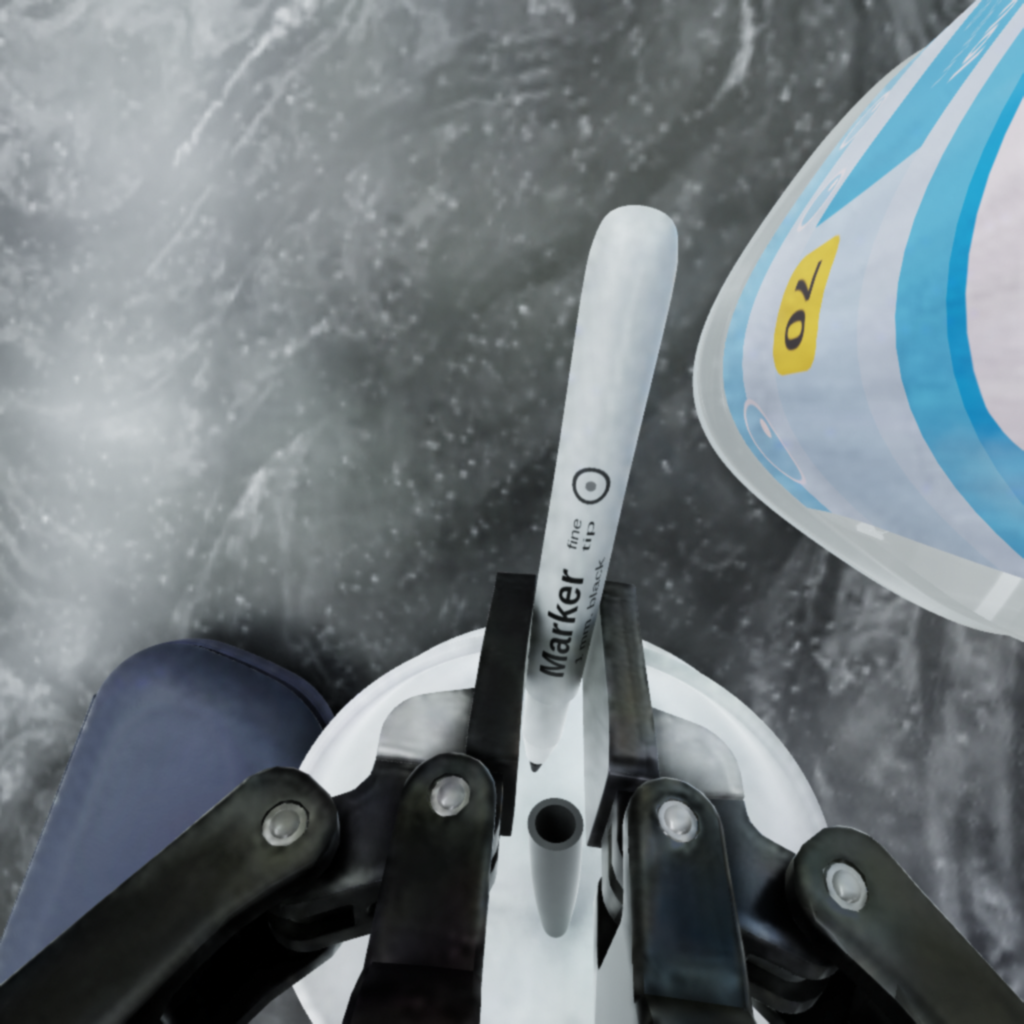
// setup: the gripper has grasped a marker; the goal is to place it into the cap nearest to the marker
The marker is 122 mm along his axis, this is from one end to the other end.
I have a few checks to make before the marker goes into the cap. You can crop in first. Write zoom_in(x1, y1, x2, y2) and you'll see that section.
zoom_in(440, 670, 670, 900)
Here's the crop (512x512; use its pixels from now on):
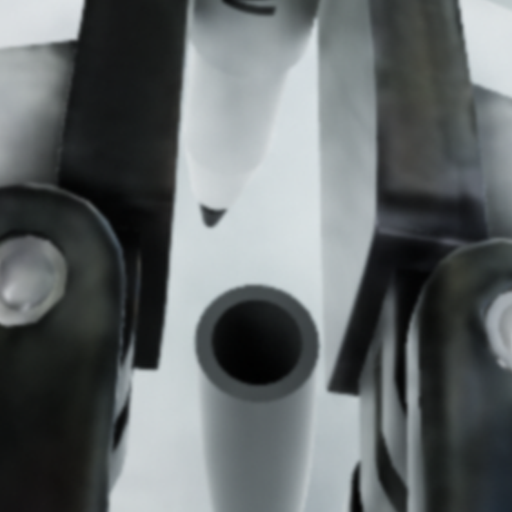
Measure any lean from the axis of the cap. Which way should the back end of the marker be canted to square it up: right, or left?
It should be canted left.
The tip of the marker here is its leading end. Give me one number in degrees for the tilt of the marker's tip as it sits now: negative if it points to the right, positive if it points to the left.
+6°
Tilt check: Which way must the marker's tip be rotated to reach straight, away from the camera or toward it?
The tip must be rotated 7° toward the camera.
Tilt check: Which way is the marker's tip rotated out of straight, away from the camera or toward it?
The tip is rotated 7° away from the camera.
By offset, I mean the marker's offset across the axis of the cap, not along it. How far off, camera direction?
4.8 mm too far from the camera.
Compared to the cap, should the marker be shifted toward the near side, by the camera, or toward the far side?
Toward the near side, 4.8 mm.
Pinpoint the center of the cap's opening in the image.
(256, 341)
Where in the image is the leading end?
(210, 222)
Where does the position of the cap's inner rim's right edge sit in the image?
(302, 341)
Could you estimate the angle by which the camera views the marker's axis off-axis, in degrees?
28°
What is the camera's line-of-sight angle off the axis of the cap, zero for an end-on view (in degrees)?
31°
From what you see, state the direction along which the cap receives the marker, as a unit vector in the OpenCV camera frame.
[0.04, 0.82, 0.56]
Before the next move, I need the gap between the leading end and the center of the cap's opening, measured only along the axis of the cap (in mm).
13.3 mm
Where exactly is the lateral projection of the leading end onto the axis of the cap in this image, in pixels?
(256, 265)
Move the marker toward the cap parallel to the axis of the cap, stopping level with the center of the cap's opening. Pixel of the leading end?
(212, 298)
